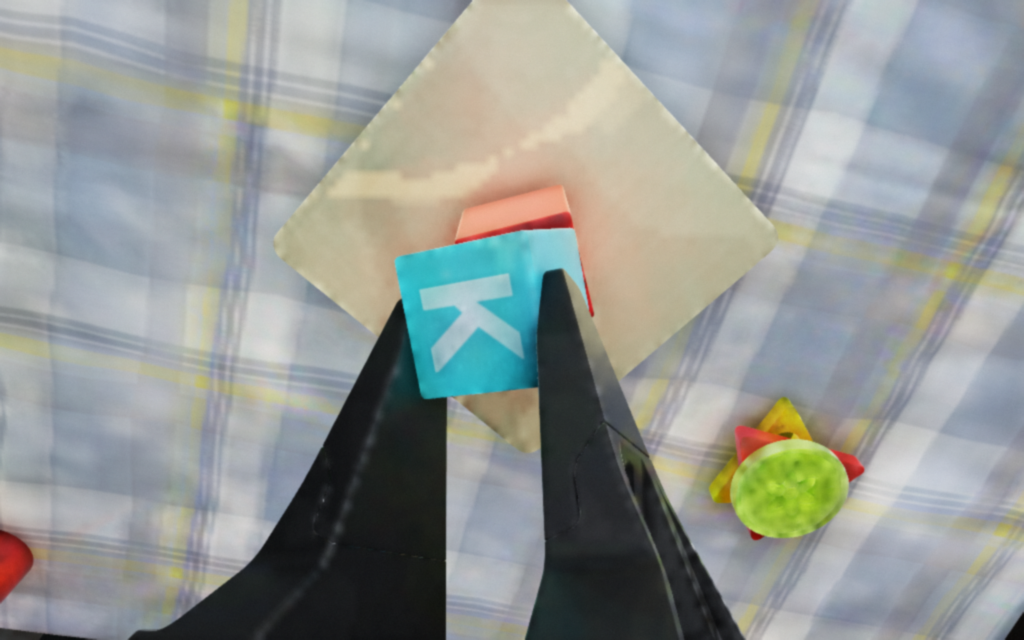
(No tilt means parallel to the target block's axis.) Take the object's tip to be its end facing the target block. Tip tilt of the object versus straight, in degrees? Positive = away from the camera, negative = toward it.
+16.2°
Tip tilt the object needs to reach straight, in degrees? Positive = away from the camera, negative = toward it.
-16.2°
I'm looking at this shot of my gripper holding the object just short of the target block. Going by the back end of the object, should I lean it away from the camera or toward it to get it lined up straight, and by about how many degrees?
Away from the camera, 16.2°
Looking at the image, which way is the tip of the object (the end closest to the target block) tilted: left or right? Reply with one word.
right
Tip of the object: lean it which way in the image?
Left
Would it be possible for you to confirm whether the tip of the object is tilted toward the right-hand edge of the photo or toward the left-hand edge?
It is tilted toward the right-hand edge.
